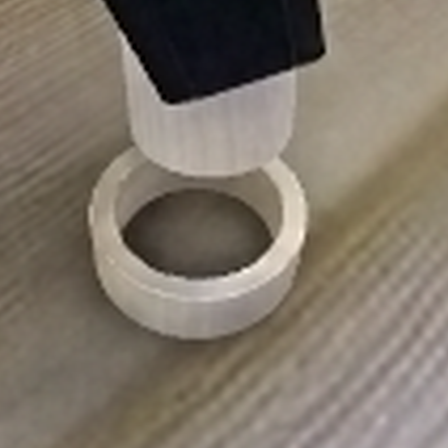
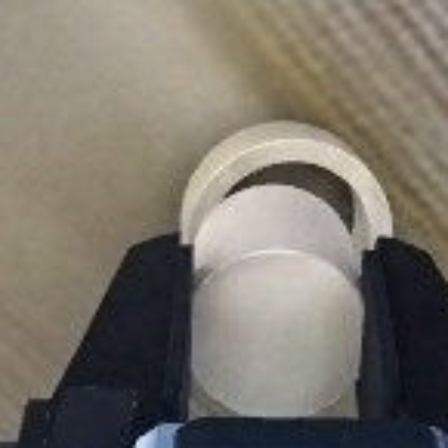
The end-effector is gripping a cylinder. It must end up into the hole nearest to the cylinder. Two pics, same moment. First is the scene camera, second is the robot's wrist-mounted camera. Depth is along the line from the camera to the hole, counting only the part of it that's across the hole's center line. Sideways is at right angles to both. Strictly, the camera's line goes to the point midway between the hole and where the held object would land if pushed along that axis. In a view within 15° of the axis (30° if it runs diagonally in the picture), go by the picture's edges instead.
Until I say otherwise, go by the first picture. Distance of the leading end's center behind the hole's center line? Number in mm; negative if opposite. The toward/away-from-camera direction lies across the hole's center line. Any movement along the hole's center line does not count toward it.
6
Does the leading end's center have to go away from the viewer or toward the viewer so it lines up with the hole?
toward
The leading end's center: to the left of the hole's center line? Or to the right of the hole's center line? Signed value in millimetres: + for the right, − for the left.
2
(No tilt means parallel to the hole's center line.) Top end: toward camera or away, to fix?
toward
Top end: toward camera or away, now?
away
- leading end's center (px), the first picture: [211, 122]
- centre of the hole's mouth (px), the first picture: [198, 205]
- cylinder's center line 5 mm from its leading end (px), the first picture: [211, 100]
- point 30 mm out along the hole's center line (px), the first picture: [201, 91]
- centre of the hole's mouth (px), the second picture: [289, 242]
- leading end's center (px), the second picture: [272, 261]
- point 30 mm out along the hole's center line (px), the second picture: [317, 303]
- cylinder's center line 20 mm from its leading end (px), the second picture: [274, 308]
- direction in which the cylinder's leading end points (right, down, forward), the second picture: [0.01, -0.41, 0.91]
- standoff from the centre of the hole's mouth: 16 mm
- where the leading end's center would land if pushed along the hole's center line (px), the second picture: [260, 230]
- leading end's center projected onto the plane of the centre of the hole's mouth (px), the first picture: [209, 181]
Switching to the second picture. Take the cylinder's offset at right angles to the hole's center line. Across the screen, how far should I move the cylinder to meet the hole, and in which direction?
4 mm to the right
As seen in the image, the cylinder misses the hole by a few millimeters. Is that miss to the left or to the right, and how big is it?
To the left, 4 mm
